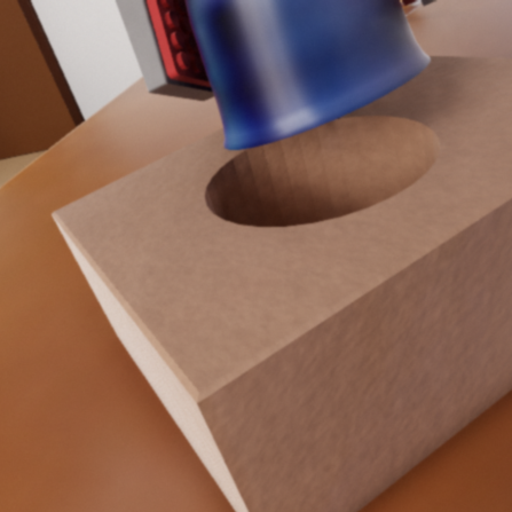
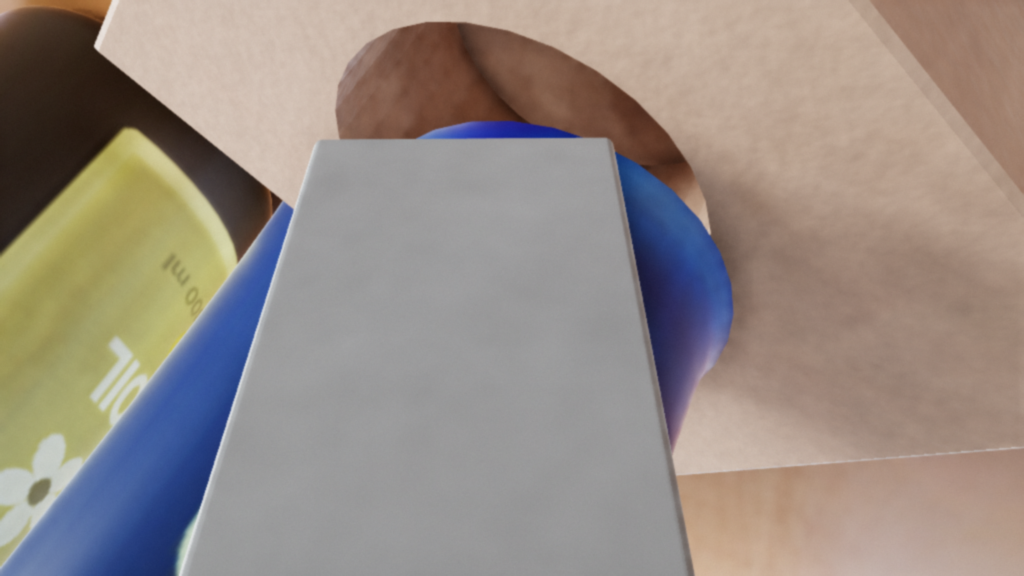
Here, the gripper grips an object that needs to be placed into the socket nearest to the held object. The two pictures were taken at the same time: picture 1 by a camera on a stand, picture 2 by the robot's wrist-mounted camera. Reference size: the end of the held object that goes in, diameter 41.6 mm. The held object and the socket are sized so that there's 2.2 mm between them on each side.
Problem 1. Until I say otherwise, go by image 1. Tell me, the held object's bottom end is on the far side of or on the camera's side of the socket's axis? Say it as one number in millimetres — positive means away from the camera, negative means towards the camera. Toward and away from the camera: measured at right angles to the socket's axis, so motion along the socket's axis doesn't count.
7
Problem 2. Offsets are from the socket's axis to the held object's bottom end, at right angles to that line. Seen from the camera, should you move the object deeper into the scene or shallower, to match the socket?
Shallower
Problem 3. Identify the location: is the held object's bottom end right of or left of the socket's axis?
Right
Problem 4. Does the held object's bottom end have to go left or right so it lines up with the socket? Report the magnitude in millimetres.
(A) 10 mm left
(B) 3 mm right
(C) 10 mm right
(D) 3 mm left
D
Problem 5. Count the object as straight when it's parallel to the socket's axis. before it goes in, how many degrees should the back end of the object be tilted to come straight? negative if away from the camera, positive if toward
+8°
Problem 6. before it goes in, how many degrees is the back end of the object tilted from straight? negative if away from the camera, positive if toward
-8°
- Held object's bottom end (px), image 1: (319, 102)
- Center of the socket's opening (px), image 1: (314, 164)
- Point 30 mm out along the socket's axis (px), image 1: (280, 3)
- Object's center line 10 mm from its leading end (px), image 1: (302, 52)
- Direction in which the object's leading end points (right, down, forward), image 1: [0.41, 0.83, 0.38]
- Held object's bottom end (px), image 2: (536, 286)
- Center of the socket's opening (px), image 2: (512, 194)
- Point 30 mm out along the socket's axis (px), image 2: (385, 410)
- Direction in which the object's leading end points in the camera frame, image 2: [0.32, -0.67, 0.67]
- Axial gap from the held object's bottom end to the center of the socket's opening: 10 mm
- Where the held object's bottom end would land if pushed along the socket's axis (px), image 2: (570, 221)
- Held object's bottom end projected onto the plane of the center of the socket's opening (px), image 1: (328, 147)
